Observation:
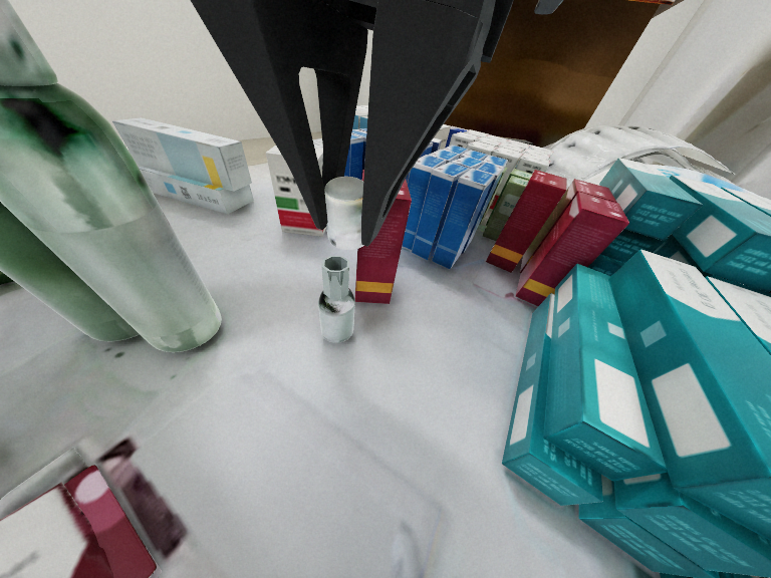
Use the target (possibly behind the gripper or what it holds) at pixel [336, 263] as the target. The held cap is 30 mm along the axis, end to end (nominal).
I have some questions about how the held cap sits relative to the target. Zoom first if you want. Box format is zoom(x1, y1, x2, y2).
zoom(270, 150, 440, 320)
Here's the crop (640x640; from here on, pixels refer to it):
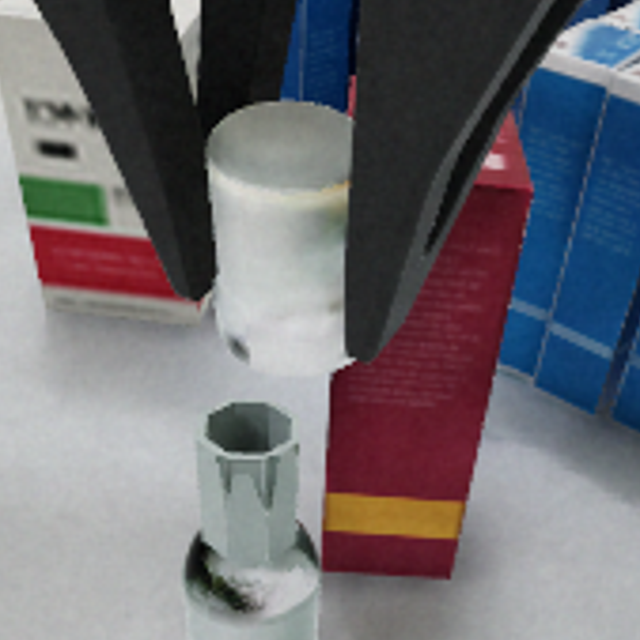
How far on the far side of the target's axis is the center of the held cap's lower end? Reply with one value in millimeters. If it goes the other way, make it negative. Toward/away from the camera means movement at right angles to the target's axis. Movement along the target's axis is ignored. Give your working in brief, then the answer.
Bottom at (300, 325), target at (249, 427)
Gap along the axis ≈ 22.3 mm
Pushed straight on, it lands at (297, 445)
Its miss has a component of 17.2 px nearer to the camera
Scale that way ≈ 3.89 px/mm
Offset = 17.2 / 3.89 = 4.4 mm
Answer: -4.4
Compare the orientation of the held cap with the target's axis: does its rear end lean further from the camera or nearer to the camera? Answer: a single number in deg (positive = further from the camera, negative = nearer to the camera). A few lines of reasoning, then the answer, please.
If it were straight, the held cap would be seen about 58° from end-on
It's seen about 43° from end-on
Its rear end leans 58 - 43 = 15° nearer to the camera, so its bottom points further from the camera
Answer: -15
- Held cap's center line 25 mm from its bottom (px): (291, 177)
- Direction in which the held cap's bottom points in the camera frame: [-0.09, 0.50, 0.86]
